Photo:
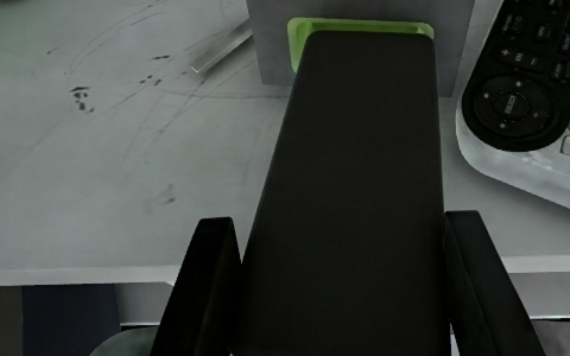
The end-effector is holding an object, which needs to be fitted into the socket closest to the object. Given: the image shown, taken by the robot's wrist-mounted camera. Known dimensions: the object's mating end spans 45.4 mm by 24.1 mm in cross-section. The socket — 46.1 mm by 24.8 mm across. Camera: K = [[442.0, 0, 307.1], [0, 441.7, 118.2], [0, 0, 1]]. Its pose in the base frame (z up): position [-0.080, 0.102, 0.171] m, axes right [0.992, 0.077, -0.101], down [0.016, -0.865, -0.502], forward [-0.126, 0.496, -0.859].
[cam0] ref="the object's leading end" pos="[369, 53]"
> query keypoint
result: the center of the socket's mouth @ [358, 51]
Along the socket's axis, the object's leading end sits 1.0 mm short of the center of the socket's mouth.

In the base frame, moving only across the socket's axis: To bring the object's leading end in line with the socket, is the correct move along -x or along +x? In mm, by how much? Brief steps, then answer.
Move right ≈ -4.4 mm, along [0.99, -0.09, -0.07]
Move farther from the camera ≈ 0.3 mm, along [-0.09, -0.21, -0.97]
x: -4.4 × 0.99 + 0.3 × -0.09 = -4.4 mm
=> -x, 4.4 mm
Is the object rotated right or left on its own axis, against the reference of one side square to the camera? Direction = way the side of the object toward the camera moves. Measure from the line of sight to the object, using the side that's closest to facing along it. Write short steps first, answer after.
Across its leading end, its midline runs from [315, 51] to [426, 56]
Square to the camera, that would run from [315, 48] to [426, 59]
So it's rolled about 3° left
=> left
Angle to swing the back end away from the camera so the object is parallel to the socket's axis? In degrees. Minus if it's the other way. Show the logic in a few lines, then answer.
Leading end at [369, 53]
50 mm back along its center line: [357, 158]
If it were straight, that would be at [357, 160]
The difference has a component of 2.1 px closer to the camera
At about 2.07 px/mm, that's 2.1 / 2.07 = 1.0 mm
Its back end leans asin(1.0 / 50) = 1° that way, so its leading end points farther from the camera
=> 1
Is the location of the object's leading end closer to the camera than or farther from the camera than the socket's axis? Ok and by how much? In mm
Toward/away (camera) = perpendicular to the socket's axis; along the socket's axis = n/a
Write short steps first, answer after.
Leading end at [369, 53], socket at [358, 51]
Gap along the axis ≈ 1.0 mm
Pushed straight in, it lands at [369, 52]
Its miss has a component of 0.7 px closer to the camera
Scale that way ≈ 2.12 px/mm
Offset = 0.7 / 2.12 = 0.3 mm
=> closer, 0.3 mm
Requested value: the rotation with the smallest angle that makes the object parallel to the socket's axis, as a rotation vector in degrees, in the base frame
[1, 0, 0]
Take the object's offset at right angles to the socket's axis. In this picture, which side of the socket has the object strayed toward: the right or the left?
It has strayed toward the right.
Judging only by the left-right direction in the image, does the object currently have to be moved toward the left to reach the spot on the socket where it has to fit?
Yes
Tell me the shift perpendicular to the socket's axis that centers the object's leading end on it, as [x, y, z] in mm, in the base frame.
[-4.4, 0.3, 0.0]
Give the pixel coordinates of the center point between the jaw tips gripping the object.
[338, 237]
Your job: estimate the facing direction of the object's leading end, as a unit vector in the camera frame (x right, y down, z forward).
[0.17, -0.72, 0.68]
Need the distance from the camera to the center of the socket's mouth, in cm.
16.8 cm
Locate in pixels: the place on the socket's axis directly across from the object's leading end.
[357, 53]
